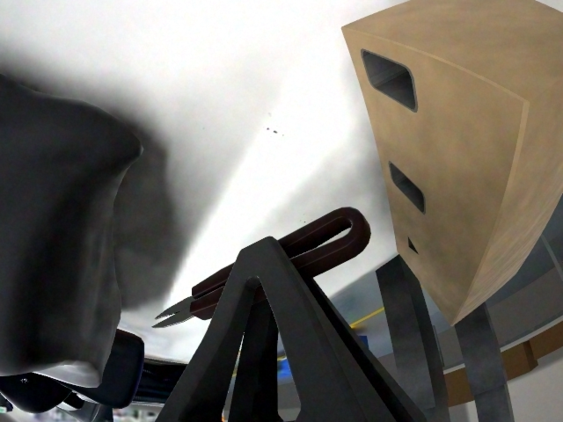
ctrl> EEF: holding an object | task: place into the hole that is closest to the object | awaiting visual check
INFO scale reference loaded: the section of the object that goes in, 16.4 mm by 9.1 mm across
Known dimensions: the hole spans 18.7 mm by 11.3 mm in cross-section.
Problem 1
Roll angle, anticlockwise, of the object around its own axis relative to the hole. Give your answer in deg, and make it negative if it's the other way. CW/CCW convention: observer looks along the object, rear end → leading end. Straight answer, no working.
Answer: 7
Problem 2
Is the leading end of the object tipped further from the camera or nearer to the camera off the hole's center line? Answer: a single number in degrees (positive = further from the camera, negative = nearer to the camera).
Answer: -14
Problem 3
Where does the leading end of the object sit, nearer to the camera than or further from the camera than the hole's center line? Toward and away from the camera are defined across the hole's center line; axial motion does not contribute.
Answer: Nearer
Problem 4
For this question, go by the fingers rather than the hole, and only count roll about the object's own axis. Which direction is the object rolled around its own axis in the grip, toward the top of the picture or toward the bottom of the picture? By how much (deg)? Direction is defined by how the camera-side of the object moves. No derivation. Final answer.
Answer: Up, 6°
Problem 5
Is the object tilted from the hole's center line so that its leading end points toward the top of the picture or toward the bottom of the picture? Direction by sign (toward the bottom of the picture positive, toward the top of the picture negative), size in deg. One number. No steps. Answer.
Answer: 3
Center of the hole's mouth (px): [406, 187]
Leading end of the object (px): [366, 220]
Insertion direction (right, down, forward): [0.85, -0.51, -0.07]
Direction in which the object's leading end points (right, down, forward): [0.82, -0.47, -0.32]
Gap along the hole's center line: 18.6 mm
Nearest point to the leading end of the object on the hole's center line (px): [361, 216]
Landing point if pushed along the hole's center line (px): [413, 190]
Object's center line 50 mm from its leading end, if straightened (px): [231, 298]
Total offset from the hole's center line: 4.6 mm
